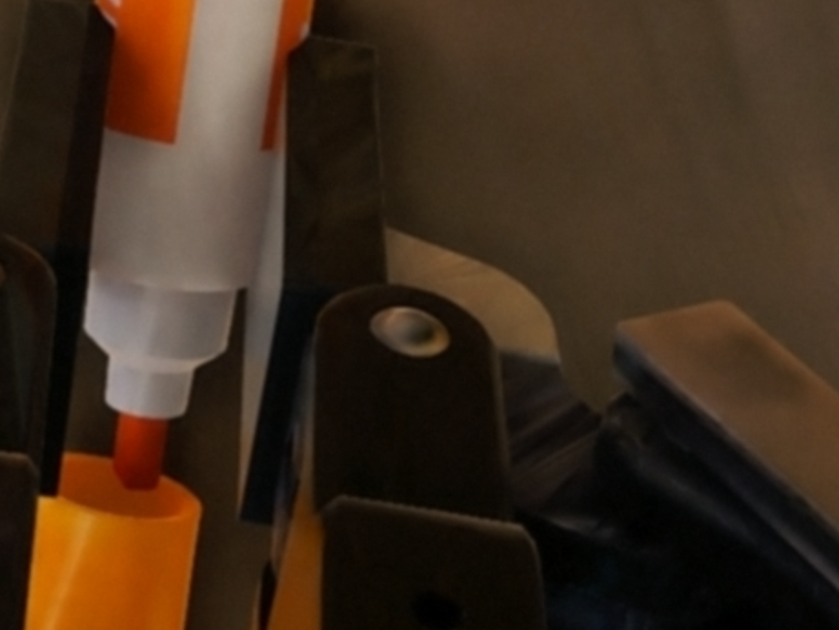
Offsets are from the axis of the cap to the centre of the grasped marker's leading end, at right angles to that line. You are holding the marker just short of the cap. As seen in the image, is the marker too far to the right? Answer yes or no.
Yes

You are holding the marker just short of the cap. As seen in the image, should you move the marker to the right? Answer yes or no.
No

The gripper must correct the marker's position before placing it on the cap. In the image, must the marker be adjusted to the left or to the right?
To the left

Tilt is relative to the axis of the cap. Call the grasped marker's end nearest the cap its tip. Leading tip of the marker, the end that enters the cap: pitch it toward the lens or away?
Toward the lens

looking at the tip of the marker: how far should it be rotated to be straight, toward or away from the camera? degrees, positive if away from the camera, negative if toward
-3°

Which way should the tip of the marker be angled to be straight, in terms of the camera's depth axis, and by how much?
Toward the camera, 3°

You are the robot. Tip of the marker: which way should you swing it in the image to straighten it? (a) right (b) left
b
